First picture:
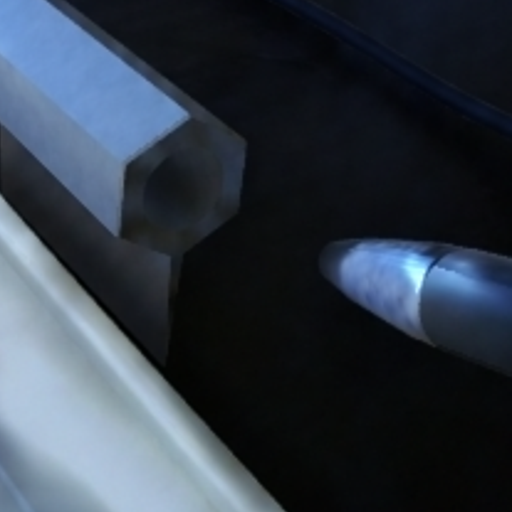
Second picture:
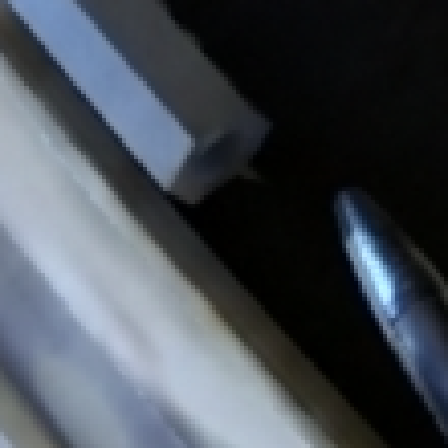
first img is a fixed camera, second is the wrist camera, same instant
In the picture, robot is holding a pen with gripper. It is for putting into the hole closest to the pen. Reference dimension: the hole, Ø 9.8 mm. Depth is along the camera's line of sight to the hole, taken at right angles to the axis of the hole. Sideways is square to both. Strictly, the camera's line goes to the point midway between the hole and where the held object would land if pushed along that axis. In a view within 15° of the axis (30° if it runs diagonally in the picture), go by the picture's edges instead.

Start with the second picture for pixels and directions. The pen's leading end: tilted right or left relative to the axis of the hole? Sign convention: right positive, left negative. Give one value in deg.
9
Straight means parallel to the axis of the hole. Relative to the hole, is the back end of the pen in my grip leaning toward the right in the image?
No
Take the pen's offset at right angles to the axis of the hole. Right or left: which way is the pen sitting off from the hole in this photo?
right
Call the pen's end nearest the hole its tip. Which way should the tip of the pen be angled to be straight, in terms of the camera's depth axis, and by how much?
Toward the camera, 21°
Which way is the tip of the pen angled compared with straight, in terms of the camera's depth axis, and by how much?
Away from the camera, 21°
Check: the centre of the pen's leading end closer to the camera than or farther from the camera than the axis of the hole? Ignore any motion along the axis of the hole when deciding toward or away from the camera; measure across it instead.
Farther
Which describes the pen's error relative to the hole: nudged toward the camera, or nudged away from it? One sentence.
It's nudged away from the camera.
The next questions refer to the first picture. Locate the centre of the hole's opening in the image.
(183, 189)
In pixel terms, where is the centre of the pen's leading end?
(336, 260)
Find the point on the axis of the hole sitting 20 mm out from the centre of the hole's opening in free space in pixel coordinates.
(292, 284)
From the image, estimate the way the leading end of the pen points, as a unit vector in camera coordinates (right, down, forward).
[-0.42, -0.10, 0.90]
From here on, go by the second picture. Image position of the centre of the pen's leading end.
(349, 199)
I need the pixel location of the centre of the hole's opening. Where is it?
(220, 157)
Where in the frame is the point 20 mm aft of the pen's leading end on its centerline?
(418, 313)
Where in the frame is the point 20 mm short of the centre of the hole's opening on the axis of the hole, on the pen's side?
(318, 267)
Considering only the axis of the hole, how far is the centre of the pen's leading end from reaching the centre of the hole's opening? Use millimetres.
16.0 mm
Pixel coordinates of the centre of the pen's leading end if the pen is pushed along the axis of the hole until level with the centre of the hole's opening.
(271, 113)
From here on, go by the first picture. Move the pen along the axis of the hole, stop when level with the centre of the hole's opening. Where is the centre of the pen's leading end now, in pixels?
(248, 189)
